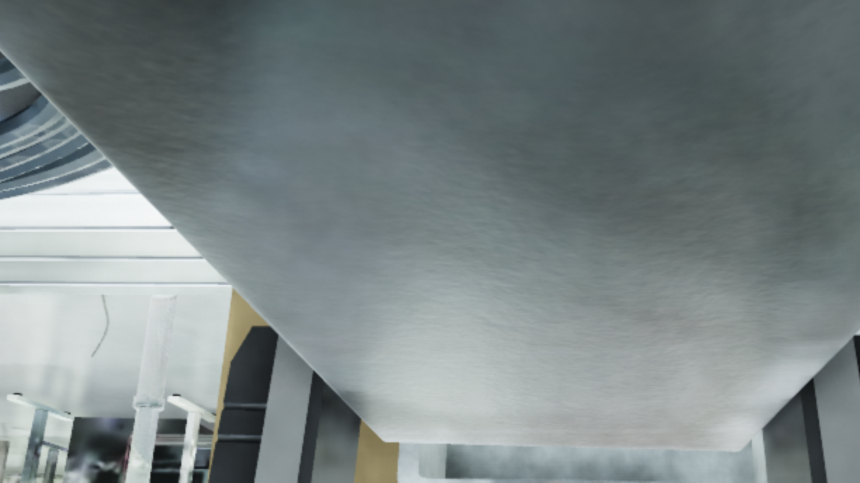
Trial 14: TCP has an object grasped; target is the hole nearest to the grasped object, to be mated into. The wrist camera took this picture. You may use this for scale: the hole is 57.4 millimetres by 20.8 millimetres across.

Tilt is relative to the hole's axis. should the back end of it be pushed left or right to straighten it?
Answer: left

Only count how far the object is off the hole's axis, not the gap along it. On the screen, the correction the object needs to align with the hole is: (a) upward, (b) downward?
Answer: (b) downward

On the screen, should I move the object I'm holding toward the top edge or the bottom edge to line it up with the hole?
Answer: bottom

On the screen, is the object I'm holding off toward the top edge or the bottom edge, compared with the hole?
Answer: top

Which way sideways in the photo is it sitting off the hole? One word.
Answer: left

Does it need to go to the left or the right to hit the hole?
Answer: right

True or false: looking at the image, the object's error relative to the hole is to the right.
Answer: False
